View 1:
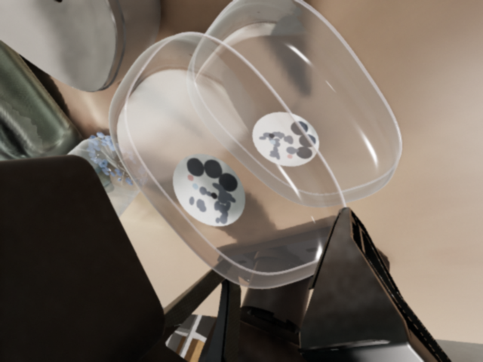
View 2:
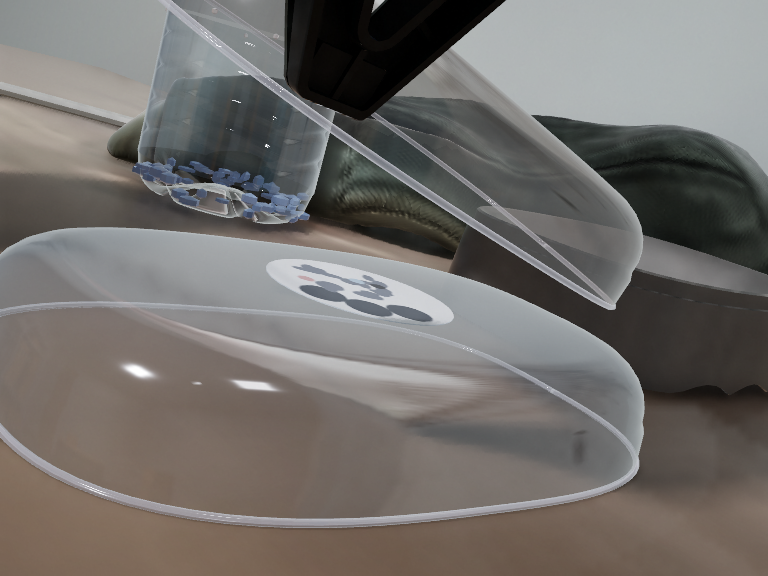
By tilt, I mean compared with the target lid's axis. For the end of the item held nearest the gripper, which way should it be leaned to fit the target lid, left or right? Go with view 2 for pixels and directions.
left
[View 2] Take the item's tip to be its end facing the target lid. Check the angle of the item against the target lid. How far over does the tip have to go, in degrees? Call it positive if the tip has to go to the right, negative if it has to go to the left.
+21°
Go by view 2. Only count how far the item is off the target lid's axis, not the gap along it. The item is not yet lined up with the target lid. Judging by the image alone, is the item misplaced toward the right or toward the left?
Toward the left
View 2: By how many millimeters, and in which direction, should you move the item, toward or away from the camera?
25 mm toward the camera
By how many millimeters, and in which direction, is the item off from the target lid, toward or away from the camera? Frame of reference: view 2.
25 mm away from the camera
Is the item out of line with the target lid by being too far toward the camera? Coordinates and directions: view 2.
No
